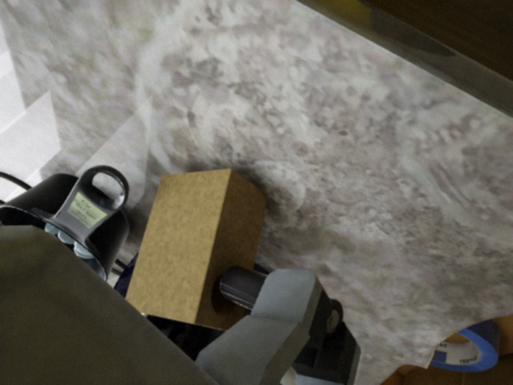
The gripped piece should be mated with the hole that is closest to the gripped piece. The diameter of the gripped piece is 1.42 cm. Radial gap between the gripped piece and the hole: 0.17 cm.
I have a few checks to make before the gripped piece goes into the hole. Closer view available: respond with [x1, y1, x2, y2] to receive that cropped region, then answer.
[170, 220, 290, 340]
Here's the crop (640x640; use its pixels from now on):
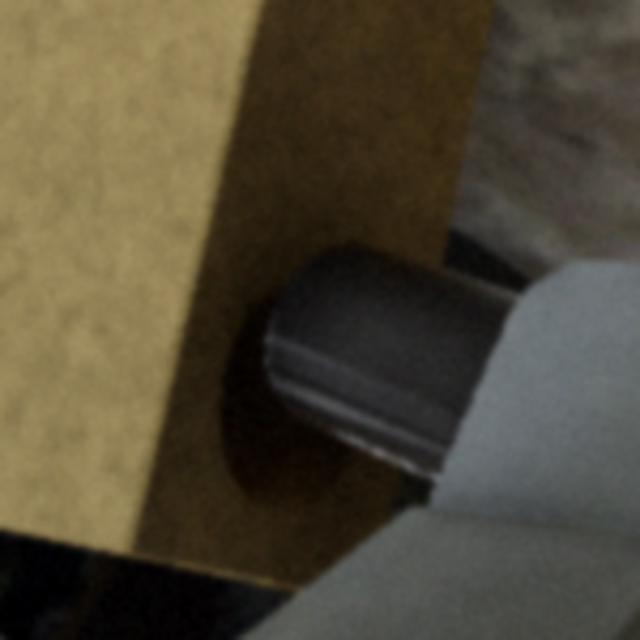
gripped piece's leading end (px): x=332, y=328
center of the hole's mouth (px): x=298, y=395
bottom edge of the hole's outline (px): x=281, y=513
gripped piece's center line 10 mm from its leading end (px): x=420, y=364
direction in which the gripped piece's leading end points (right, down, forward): [-0.69, -0.10, 0.72]
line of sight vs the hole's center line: 50°
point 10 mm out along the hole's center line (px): x=400, y=409
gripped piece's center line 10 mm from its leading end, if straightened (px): x=435, y=340
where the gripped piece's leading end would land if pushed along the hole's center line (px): x=311, y=326
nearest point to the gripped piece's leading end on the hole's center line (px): x=318, y=398
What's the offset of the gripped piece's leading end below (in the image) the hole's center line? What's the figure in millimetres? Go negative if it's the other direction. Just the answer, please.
-5.2
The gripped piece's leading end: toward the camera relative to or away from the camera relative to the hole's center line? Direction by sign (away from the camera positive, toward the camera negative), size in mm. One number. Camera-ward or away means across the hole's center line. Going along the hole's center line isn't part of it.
0.5
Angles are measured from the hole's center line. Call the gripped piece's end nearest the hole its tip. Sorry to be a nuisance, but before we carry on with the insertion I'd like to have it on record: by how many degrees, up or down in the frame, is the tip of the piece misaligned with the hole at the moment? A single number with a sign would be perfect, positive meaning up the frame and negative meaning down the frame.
+10°
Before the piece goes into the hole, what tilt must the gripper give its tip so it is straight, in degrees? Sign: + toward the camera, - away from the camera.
+7°
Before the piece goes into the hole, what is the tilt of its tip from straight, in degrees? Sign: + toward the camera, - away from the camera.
-7°
